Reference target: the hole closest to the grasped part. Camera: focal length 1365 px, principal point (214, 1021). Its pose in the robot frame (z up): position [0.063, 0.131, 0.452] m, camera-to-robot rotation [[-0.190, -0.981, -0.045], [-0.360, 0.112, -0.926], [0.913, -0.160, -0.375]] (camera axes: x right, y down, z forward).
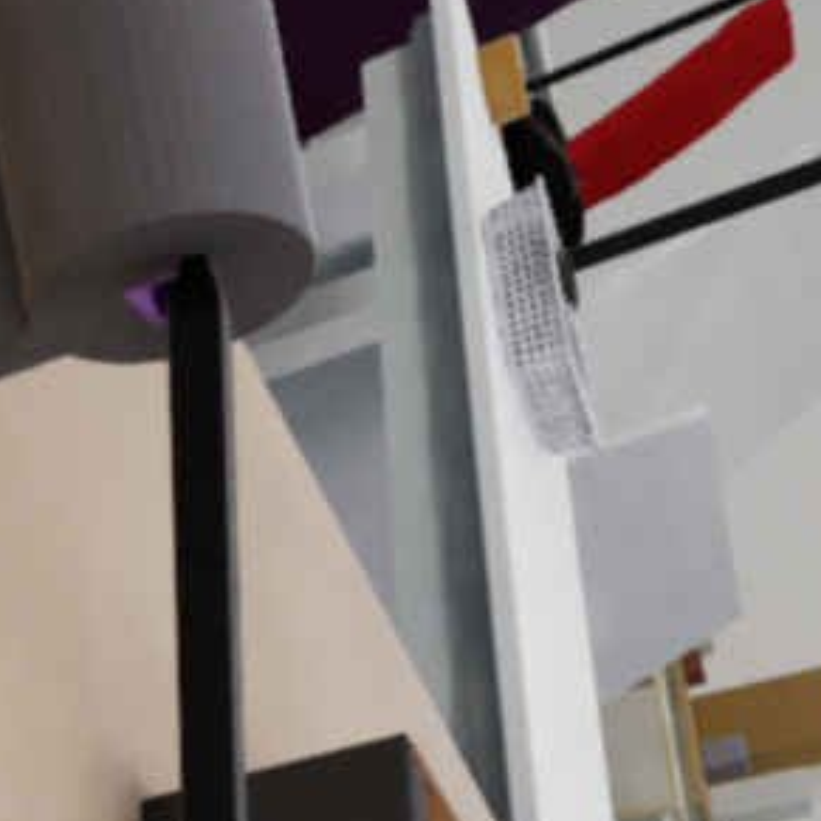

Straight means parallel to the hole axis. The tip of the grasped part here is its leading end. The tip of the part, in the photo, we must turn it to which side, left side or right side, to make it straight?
left

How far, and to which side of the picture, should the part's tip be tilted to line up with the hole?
9° to the left

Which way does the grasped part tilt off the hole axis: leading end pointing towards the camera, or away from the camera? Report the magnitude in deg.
away, 5°

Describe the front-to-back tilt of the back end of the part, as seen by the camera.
Leaning toward the camera

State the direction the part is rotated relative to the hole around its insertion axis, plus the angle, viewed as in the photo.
clockwise, 9°

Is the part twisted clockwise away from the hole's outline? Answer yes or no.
Yes

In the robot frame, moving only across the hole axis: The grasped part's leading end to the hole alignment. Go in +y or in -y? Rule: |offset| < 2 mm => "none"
-y

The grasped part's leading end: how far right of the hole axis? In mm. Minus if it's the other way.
3.3

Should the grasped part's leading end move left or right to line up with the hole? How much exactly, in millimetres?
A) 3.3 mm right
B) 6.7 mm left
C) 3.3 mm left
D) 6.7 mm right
C

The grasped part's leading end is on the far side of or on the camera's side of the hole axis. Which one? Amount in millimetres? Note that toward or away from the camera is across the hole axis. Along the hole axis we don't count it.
camera's side, 7.8 mm

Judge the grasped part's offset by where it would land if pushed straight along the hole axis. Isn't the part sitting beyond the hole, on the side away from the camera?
No

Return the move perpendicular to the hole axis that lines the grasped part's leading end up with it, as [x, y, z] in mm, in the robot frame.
[0.0, -6.4, -5.5]

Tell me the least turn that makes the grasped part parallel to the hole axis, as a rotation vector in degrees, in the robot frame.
[0, 7, 7]

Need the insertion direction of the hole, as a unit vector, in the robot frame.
[1.00, 0.00, 0.00]
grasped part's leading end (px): (197, 260)
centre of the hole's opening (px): (174, 295)
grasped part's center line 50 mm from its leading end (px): (211, 714)
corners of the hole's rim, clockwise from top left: (131, 294), (191, 270), (216, 296), (157, 318)
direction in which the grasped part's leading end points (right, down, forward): [-0.03, -1.00, 0.03]
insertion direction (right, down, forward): [-0.19, -0.98, -0.04]

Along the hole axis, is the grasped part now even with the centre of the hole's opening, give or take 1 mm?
yes
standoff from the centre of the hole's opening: 0.6 mm
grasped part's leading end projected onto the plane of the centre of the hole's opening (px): (196, 254)
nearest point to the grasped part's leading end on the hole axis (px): (175, 300)
